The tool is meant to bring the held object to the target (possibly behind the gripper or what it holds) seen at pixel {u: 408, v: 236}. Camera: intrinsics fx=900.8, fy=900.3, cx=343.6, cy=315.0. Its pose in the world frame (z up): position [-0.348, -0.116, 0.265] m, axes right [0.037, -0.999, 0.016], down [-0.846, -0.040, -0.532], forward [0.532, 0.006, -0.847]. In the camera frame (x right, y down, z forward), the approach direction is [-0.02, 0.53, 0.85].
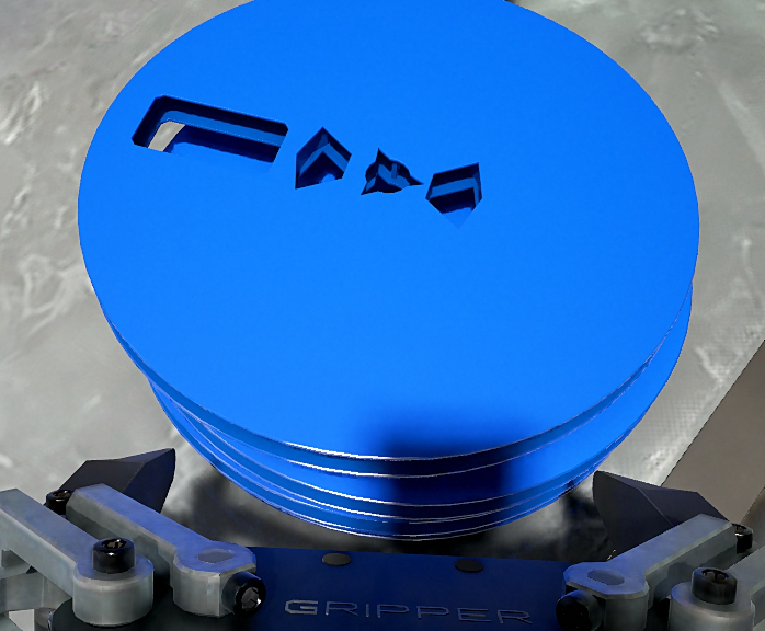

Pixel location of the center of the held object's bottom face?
(386, 201)
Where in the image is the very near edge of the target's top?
(382, 504)
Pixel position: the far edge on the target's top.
(426, 45)
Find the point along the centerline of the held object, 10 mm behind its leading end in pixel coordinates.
(387, 179)
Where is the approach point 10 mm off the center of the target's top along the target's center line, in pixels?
(410, 217)
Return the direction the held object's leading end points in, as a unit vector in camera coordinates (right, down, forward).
[-0.01, 0.54, 0.84]
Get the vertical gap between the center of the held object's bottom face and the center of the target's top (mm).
17 mm
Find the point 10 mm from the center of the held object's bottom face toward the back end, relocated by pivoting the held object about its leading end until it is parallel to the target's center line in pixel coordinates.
(387, 179)
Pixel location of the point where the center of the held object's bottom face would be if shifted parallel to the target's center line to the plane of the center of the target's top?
(383, 235)
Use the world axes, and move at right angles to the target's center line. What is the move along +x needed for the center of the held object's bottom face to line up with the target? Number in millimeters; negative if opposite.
0
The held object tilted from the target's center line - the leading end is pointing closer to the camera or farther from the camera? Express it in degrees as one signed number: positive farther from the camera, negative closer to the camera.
-1
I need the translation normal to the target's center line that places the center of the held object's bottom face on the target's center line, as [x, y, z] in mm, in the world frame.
[0.0, -8.0, 0.0]
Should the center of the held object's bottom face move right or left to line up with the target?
right
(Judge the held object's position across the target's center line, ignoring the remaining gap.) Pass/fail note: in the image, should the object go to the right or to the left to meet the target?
To the right
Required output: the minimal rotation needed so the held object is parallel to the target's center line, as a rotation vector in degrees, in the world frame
[0, -1, 0]
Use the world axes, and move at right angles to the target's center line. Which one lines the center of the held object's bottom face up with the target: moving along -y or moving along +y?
-y
